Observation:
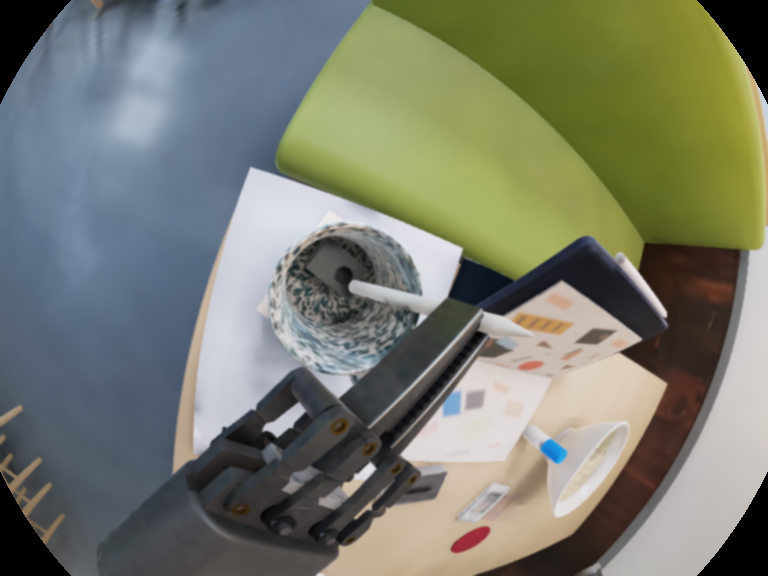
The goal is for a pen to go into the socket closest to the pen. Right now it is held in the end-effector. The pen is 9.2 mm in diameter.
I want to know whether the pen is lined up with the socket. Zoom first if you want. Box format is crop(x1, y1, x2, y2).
crop(300, 230, 400, 330)
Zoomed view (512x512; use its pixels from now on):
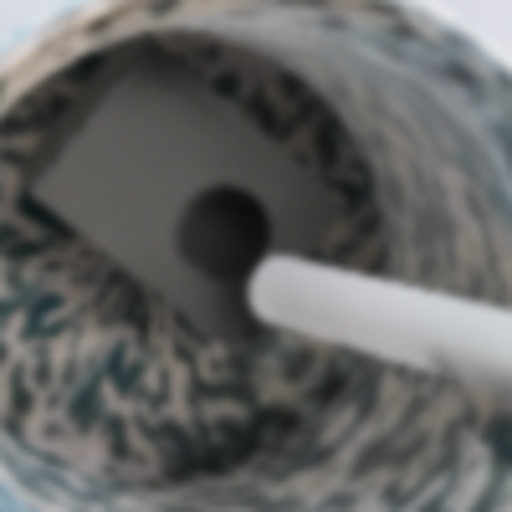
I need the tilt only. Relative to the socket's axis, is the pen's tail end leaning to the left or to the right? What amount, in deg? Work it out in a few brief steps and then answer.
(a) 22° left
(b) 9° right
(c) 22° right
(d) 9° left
Leading end at (269, 286)
30 mm back along its center line: (405, 324)
If it were straight, that would be at (320, 331)
The difference has a component of 90.4 px to the right
At about 8.05 px/mm, that's 90.4 / 8.05 = 11.2 mm
Its tail end leans asin(11.2 / 30) = 22° that way, so its leading end points to the left
Answer: c
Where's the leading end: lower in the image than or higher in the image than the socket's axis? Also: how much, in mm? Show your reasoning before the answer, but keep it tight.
Leading end at (269, 286), socket at (223, 233)
Gap along the axis ≈ 7.0 mm
Pushed straight in, it lands at (259, 277)
Its miss has a component of 46.0 px toward the bottom of the picture
Scale that way ≈ 6.99 px/mm
Offset = 46.0 / 6.99 = 6.6 mm
Answer: lower, 6.6 mm
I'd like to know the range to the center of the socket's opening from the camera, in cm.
21.2 cm
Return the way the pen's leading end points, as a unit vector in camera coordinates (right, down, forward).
[-0.64, -0.16, 0.75]
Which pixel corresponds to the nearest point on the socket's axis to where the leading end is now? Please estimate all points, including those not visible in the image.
(232, 241)
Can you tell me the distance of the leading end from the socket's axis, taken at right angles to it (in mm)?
8.3 mm
